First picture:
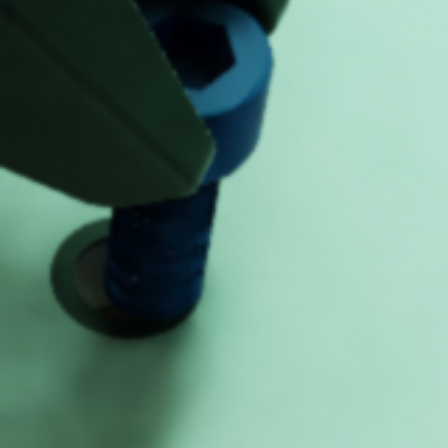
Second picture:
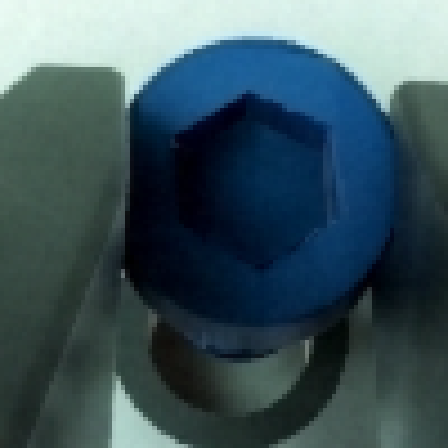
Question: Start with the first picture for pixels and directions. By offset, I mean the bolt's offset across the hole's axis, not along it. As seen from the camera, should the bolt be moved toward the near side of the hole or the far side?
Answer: far
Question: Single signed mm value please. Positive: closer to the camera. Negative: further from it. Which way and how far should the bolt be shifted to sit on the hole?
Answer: -1.2
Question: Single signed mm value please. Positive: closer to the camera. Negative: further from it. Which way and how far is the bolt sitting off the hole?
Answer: 1.2
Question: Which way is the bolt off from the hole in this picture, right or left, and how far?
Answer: Right, 2.2 mm
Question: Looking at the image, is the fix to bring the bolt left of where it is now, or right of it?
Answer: The fix is to bring it left.
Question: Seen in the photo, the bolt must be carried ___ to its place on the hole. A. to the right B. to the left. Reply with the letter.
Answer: B
